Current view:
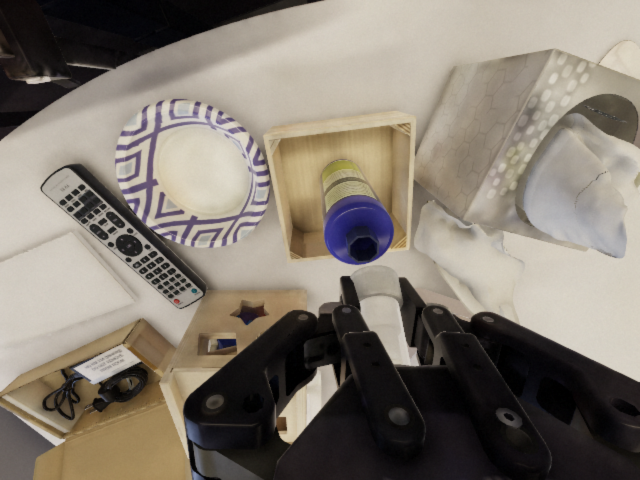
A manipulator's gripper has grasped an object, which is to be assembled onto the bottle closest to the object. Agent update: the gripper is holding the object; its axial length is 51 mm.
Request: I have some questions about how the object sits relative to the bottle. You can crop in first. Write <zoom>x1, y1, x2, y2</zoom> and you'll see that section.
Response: <zoom>270, 230, 450, 410</zoom>
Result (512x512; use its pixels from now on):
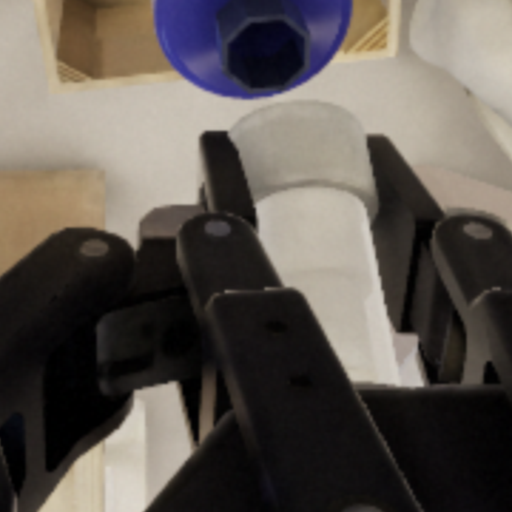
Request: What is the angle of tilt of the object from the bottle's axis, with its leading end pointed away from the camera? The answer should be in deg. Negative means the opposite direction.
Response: -18
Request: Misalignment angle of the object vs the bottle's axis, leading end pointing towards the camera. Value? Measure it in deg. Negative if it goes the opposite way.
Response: +18
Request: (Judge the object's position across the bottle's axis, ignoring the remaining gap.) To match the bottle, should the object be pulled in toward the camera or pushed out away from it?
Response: Pulled in
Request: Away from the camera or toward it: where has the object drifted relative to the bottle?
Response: Away from it
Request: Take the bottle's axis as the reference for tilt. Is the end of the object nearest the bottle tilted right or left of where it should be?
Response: right
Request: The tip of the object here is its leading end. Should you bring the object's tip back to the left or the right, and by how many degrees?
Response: The left, 8°
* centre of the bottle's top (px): (266, 55)
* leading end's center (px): (293, 141)
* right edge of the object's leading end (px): (364, 129)
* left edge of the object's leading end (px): (226, 153)
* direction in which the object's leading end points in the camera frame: [0.00, -0.74, 0.68]
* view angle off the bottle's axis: 32°
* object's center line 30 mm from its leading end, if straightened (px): (328, 247)
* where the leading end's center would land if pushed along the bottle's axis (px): (267, 62)
